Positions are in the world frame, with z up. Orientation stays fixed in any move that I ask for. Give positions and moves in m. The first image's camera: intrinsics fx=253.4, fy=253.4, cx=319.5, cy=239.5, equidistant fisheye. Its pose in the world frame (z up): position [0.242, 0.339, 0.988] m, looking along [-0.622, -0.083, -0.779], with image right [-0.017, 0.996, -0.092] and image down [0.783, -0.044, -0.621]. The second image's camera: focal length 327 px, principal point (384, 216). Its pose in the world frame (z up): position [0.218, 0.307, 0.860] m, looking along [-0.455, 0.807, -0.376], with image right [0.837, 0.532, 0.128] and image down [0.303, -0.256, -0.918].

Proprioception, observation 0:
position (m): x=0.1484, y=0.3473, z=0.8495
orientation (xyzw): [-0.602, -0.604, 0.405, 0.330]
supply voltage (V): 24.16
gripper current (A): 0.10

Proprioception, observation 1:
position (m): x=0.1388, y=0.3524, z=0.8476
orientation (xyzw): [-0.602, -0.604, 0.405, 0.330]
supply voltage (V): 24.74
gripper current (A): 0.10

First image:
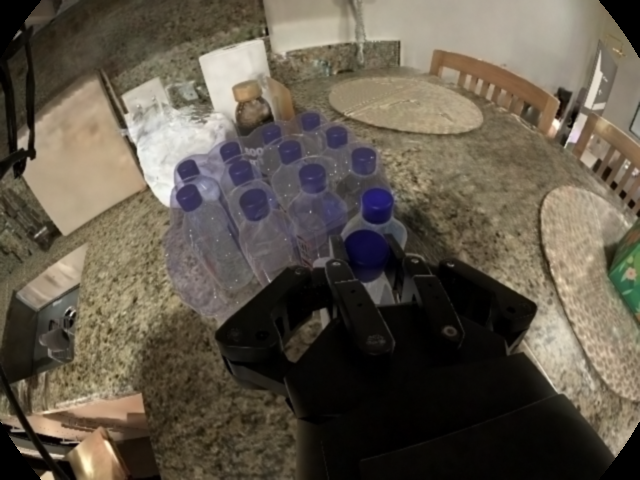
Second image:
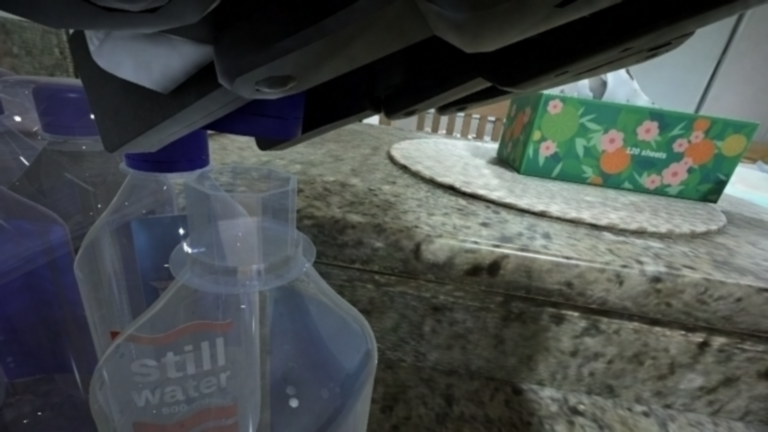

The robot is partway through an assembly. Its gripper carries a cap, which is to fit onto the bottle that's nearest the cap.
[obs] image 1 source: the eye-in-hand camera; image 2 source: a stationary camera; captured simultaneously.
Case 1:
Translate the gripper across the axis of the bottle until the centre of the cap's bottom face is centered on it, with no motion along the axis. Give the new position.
x=0.1440, y=0.3513, z=0.8476
